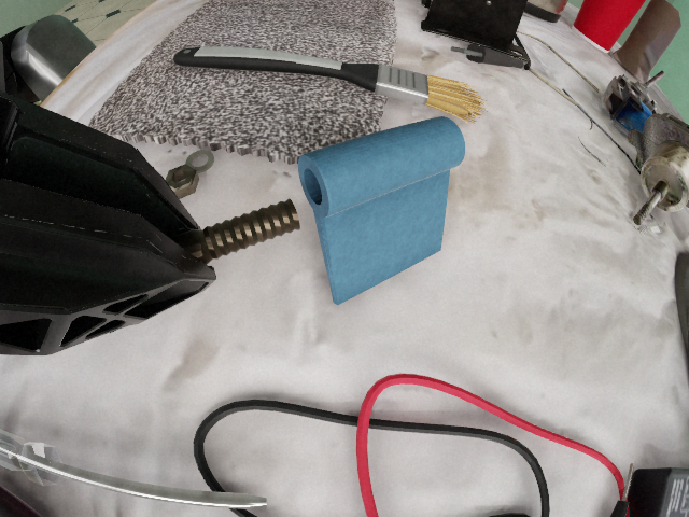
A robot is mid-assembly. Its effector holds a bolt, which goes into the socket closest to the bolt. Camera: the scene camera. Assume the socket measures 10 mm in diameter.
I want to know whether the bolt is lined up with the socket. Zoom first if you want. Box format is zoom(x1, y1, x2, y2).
zoom(140, 80, 380, 320)
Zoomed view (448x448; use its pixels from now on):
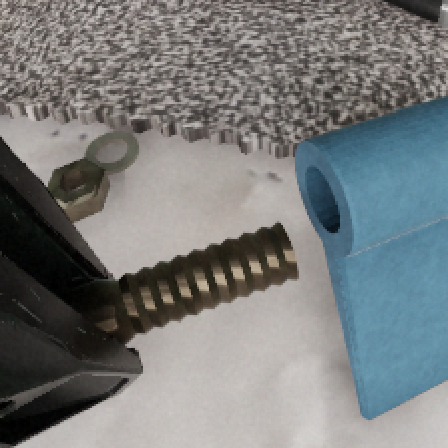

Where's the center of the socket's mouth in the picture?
(322, 199)

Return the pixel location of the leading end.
(287, 251)

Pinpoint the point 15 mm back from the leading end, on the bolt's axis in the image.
(180, 288)

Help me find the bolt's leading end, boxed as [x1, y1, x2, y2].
[275, 221, 298, 280]

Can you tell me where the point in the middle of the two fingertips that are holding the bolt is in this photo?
(117, 333)

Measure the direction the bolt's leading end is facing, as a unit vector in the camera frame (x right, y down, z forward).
[0.89, -0.34, 0.30]

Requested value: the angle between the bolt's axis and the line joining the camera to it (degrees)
78.0

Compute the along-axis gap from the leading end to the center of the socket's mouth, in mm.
7.4

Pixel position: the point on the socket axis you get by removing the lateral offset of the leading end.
(273, 218)

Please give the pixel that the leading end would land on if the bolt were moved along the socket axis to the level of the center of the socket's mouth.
(335, 231)

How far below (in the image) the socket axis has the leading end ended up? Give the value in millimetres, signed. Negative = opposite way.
4.8

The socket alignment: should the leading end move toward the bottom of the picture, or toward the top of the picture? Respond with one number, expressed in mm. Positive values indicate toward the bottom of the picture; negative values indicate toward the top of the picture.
-4.8

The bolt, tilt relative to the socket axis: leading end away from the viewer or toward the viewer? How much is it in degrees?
2.6° toward

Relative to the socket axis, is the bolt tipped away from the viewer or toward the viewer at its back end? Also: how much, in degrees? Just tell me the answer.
2.6° away

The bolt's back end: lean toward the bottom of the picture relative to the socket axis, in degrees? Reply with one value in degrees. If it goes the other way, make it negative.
-3.6

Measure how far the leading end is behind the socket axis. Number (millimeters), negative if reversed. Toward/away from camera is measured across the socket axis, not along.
-0.6

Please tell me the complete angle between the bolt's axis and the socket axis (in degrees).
4.5
